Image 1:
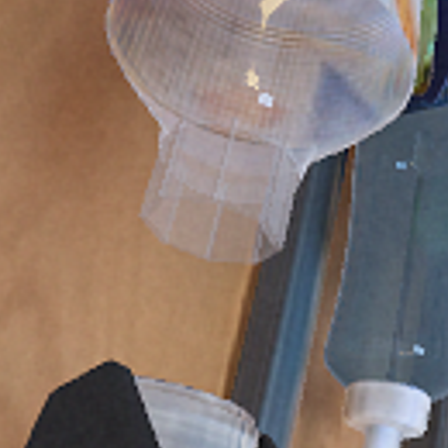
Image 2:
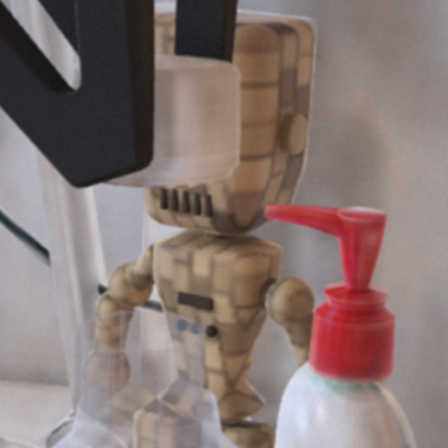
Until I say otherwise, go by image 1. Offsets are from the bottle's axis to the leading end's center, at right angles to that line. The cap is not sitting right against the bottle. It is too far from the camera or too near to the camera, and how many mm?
Too far from the camera, by 1.6 mm.
